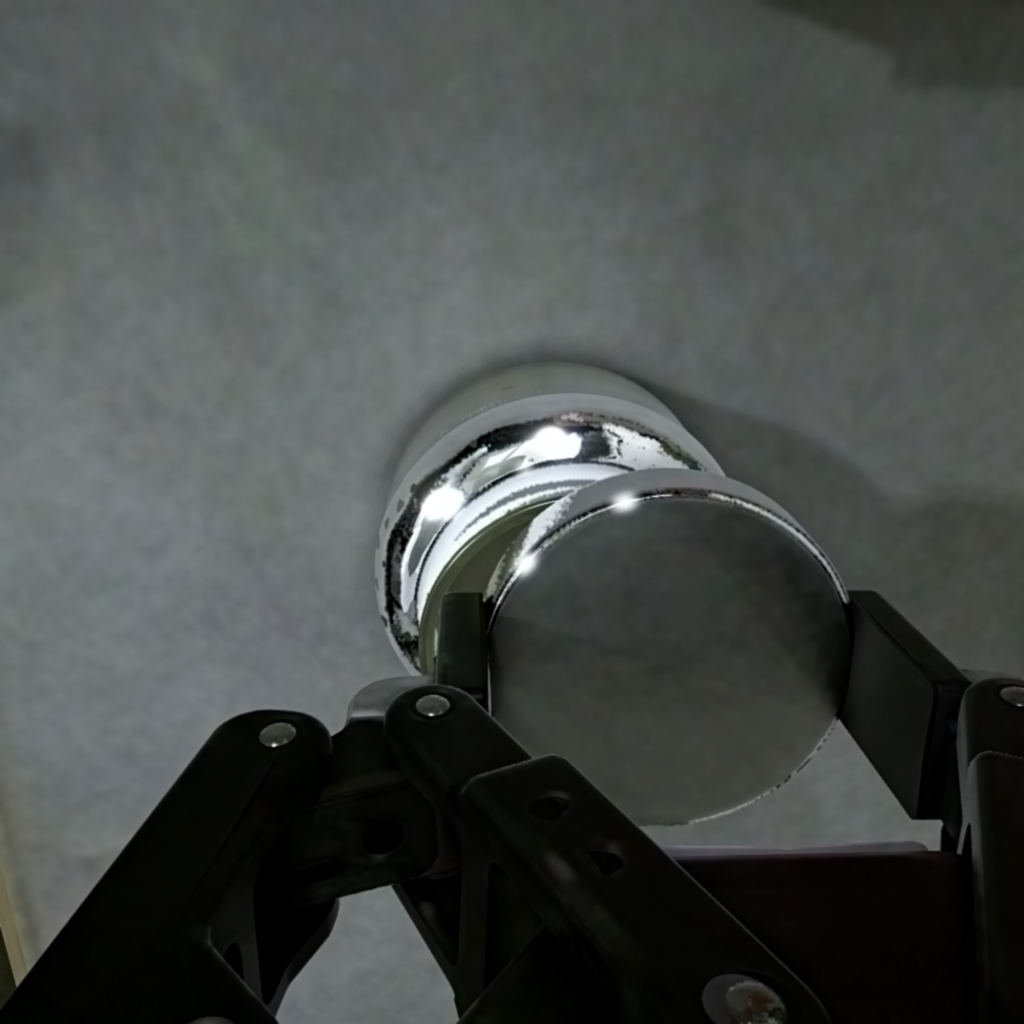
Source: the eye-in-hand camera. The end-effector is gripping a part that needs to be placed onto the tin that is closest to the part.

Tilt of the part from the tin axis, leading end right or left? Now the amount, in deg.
1 degree right

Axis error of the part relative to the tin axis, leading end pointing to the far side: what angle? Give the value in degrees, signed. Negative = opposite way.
4

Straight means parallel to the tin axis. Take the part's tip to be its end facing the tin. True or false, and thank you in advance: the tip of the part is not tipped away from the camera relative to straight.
False

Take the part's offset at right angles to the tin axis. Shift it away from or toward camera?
Away

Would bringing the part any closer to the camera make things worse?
Yes
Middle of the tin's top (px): (582, 647)
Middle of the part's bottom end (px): (656, 637)
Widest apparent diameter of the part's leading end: 358 px
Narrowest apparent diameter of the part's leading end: 316 px
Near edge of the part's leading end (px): (604, 477)
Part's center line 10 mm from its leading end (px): (666, 665)
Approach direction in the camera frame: [-0.07, -0.39, 0.92]
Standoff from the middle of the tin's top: 6.0 mm
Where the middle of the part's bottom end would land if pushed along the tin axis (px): (649, 621)
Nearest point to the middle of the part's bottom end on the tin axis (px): (586, 664)
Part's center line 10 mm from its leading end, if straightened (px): (668, 668)
